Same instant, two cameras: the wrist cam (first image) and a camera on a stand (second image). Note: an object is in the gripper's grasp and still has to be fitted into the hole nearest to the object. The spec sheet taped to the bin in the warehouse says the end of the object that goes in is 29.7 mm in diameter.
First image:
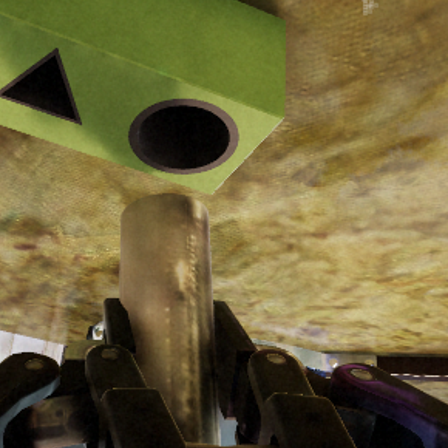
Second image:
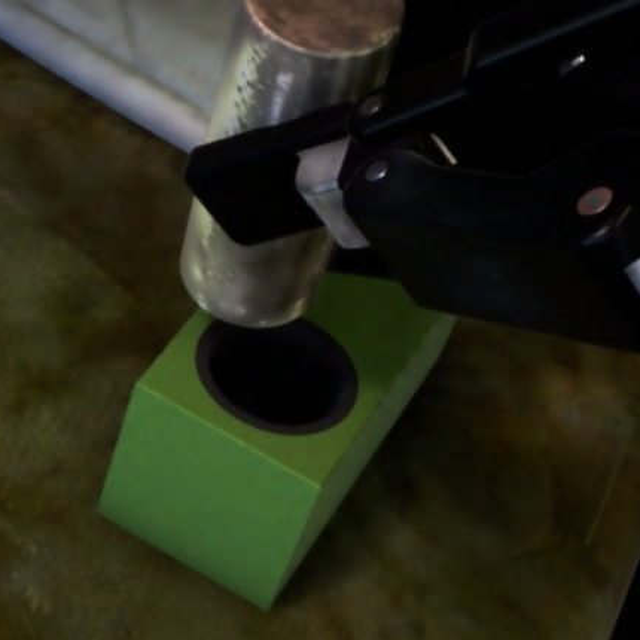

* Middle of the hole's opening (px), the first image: (182, 139)
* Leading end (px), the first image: (163, 215)
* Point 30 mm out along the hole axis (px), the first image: (173, 213)
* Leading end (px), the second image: (249, 272)
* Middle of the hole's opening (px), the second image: (277, 370)
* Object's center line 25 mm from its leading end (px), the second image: (270, 194)
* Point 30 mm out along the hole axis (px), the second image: (314, 274)
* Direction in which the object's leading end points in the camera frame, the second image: [-0.15, 0.56, 0.82]
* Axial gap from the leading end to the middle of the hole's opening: 23.0 mm
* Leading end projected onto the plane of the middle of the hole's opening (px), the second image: (223, 346)
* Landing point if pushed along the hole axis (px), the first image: (170, 163)
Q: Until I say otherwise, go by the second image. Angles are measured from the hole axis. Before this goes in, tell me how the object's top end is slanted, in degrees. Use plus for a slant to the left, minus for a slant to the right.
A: +3°
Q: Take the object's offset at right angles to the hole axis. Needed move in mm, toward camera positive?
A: 1.3 mm
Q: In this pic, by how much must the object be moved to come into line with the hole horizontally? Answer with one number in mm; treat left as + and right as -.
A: -12.7 mm
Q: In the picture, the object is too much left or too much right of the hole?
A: Too much left
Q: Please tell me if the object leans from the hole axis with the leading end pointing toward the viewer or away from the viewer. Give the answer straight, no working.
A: Away
